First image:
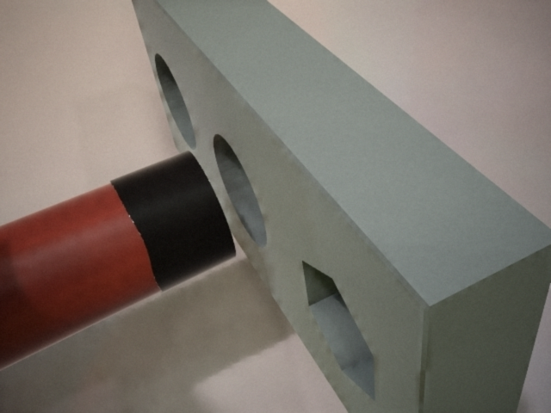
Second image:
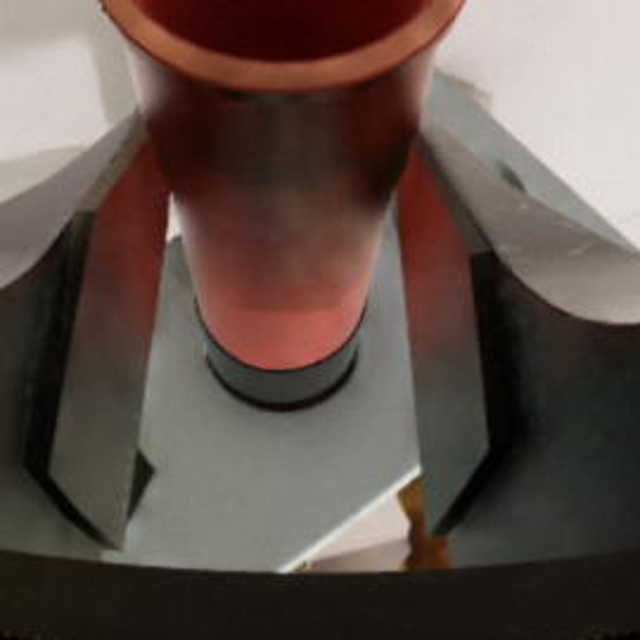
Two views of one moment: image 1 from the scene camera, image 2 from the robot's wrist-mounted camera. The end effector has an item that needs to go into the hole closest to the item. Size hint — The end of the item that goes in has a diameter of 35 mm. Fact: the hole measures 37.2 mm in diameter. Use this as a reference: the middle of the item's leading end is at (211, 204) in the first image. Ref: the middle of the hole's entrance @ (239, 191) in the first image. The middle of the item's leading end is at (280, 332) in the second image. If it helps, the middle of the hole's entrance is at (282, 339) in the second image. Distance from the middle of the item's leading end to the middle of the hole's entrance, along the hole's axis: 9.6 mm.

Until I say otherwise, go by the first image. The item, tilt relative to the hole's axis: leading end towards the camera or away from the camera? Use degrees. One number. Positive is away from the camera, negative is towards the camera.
-1
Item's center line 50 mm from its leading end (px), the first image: (48, 275)
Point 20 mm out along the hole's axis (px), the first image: (178, 217)
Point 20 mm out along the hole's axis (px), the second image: (283, 309)
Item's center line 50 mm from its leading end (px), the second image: (281, 235)
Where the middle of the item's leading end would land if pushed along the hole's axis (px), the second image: (280, 345)
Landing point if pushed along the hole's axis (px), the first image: (240, 191)

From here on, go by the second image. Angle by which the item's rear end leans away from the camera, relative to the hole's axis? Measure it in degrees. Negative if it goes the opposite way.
+1

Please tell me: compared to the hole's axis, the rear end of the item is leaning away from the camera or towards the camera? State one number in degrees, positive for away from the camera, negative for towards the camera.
+1

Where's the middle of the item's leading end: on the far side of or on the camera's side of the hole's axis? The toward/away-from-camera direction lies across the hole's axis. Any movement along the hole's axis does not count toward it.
Camera's side
